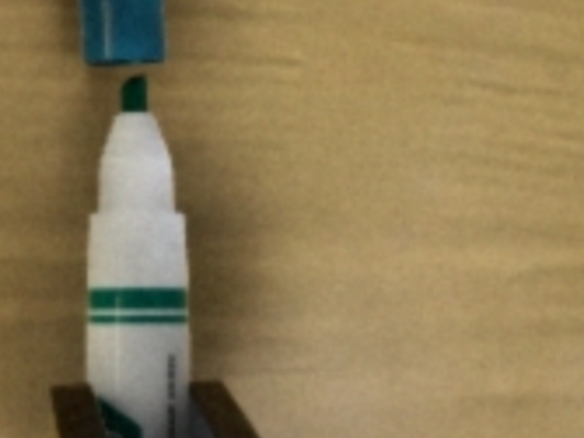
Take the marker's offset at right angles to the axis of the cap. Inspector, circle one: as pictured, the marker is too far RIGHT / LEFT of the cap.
Right
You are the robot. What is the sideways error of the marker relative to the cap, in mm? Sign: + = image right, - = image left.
+1.7 mm
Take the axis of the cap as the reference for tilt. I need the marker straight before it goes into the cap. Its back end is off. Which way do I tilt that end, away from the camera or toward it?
Away from the camera.
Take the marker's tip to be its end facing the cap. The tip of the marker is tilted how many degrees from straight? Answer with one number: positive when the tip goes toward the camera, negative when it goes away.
-9.6°
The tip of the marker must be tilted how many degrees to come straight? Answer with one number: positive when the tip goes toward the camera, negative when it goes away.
+9.6°
